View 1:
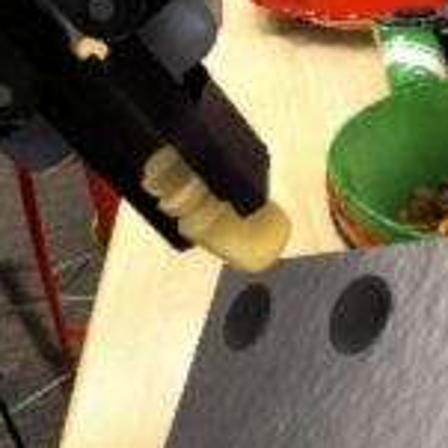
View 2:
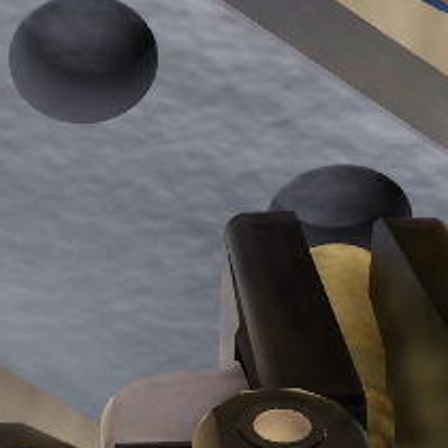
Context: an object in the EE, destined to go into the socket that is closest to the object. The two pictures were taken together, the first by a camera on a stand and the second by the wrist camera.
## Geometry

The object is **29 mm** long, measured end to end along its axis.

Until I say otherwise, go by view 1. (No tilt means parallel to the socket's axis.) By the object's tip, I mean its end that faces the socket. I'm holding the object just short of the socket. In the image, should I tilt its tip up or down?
Up
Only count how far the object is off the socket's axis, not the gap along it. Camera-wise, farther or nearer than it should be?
Farther
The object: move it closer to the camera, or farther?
Closer
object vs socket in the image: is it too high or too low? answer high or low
high
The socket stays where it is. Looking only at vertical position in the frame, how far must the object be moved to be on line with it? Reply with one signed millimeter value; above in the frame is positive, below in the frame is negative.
-3.0 mm
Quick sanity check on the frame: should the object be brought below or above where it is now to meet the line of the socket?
Below
